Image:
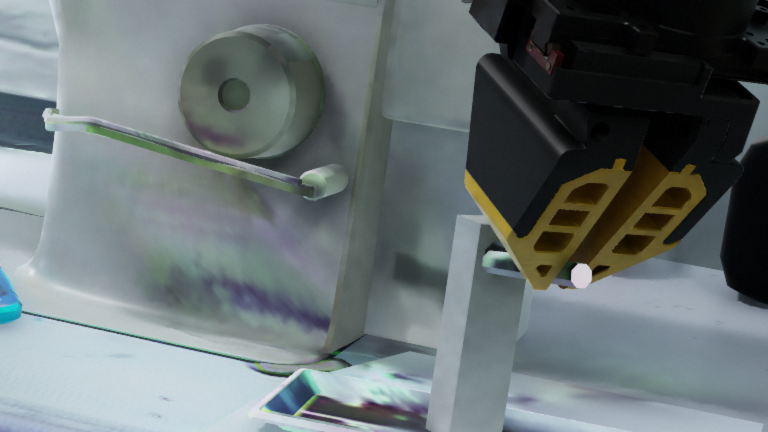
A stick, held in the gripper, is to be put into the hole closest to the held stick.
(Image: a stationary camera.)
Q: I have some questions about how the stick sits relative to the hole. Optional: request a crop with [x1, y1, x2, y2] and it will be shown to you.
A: [440, 200, 540, 300]
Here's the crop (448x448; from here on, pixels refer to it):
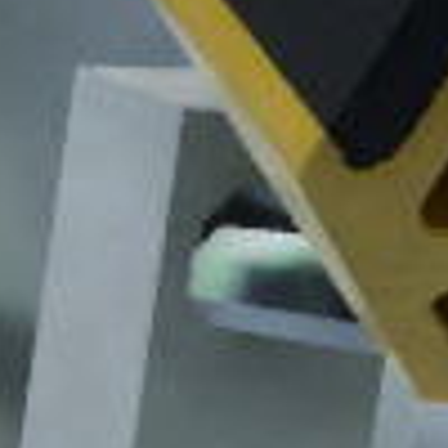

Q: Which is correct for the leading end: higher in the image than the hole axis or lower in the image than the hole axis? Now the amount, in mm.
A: 2.4 mm lower

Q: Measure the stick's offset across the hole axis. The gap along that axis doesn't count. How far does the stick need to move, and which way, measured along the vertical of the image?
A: 2.4 mm toward the top

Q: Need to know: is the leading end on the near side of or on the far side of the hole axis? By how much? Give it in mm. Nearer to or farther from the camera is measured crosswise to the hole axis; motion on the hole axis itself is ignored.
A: 4.0 mm to the near side

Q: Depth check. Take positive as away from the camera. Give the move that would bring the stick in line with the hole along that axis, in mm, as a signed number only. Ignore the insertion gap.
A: +4.0

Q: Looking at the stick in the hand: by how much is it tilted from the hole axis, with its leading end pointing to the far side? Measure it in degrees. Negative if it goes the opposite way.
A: +9
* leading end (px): [233, 277]
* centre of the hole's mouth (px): [254, 251]
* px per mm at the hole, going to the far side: 10.4
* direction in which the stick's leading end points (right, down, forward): [-0.44, -0.05, 0.90]
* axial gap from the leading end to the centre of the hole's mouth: 4.0 mm
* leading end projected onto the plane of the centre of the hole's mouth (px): [203, 264]
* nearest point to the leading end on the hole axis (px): [284, 263]
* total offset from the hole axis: 4.6 mm
